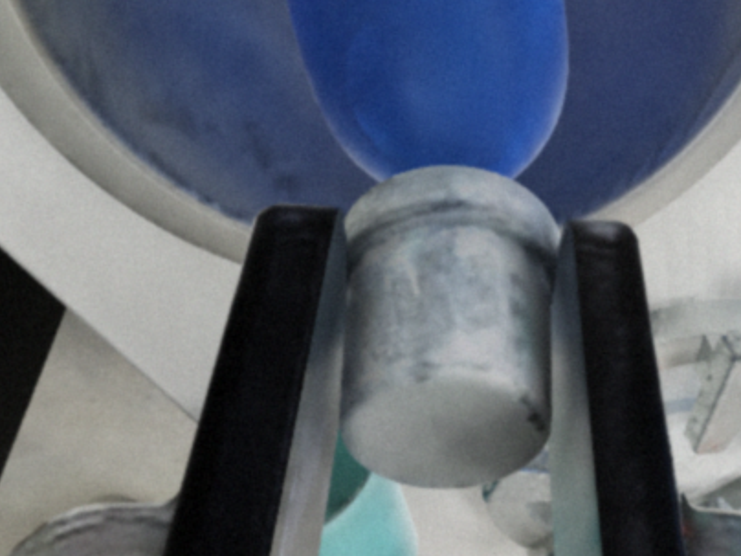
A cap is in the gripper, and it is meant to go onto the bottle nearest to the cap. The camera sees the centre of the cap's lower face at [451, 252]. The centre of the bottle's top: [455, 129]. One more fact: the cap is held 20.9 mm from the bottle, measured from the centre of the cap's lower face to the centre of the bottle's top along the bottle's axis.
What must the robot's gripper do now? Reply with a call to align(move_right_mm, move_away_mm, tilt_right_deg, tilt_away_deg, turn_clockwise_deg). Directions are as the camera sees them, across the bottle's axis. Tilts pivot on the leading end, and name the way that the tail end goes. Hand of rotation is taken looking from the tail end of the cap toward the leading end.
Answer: align(3.5, -2.8, 8, 0, 0)
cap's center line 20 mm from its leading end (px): [447, 397]
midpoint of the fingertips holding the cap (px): [452, 265]
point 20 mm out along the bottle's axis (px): [476, 223]
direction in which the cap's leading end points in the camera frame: [-0.05, -0.65, 0.76]
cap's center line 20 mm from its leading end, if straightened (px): [476, 392]
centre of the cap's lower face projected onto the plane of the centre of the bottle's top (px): [432, 151]
